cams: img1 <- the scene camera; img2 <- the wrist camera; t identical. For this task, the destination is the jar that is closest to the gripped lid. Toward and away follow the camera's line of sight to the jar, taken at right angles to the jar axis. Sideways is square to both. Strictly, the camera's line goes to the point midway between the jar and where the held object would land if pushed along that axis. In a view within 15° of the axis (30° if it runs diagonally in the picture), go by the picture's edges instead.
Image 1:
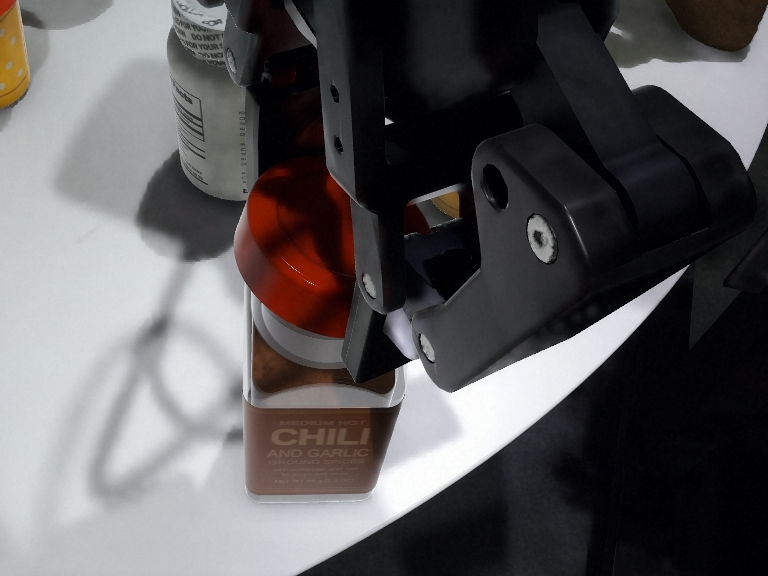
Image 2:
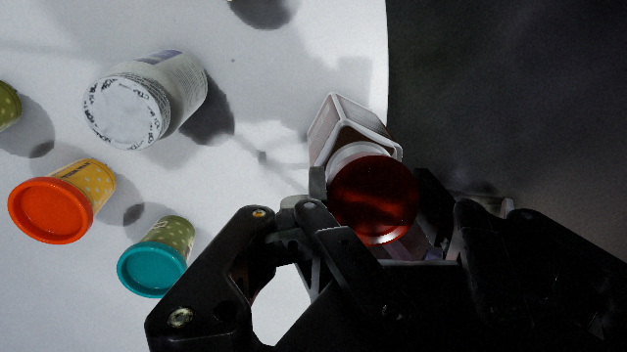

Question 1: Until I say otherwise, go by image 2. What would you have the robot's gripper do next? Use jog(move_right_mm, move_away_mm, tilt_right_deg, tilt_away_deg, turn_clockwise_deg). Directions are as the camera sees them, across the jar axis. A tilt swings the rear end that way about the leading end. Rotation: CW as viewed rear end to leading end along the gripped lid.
jog(0.0, -2.2, -6, 14, 0)
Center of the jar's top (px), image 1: (331, 270)
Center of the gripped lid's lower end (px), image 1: (327, 261)
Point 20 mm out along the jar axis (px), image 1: (337, 220)
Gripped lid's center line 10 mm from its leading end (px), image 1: (340, 233)
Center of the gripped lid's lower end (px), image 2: (368, 195)
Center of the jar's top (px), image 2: (364, 186)
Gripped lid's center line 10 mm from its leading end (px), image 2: (372, 200)
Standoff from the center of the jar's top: 6.1 mm
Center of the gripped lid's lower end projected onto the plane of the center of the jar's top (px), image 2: (365, 189)
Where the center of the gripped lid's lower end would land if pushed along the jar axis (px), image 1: (325, 276)
